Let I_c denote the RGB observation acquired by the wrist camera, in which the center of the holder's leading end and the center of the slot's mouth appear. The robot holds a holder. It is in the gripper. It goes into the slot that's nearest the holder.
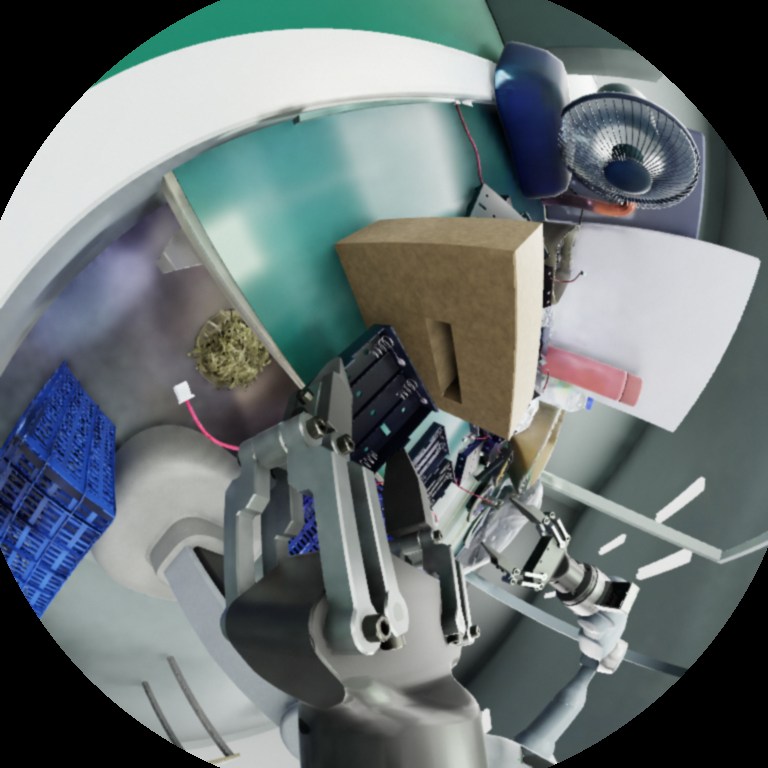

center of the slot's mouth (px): (445, 365)
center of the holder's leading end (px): (409, 369)
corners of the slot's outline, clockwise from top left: (424, 317), (450, 323), (462, 404), (441, 395)
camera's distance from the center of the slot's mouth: 16.9 cm
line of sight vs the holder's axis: 67°
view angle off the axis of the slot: 55°
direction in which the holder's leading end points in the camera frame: [0.67, -0.68, 0.30]
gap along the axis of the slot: 18.9 mm
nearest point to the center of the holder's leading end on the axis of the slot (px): (427, 386)
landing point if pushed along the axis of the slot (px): (429, 348)

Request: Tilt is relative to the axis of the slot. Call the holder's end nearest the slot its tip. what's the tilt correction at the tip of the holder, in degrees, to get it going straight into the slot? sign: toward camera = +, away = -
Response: -6°

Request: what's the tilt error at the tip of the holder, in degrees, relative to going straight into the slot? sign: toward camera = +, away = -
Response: +6°

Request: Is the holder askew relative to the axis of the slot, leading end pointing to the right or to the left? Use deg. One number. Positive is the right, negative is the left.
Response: 1

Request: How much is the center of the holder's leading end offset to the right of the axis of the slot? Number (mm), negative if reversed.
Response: -13.4

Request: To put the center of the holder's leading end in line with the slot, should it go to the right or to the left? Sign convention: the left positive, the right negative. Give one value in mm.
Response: -13.4

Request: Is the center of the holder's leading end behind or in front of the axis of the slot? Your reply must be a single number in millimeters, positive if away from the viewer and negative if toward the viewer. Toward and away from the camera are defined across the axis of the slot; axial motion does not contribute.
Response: -1.1

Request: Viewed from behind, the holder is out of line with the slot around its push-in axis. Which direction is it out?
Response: Counterclockwise
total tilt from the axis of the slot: 6°
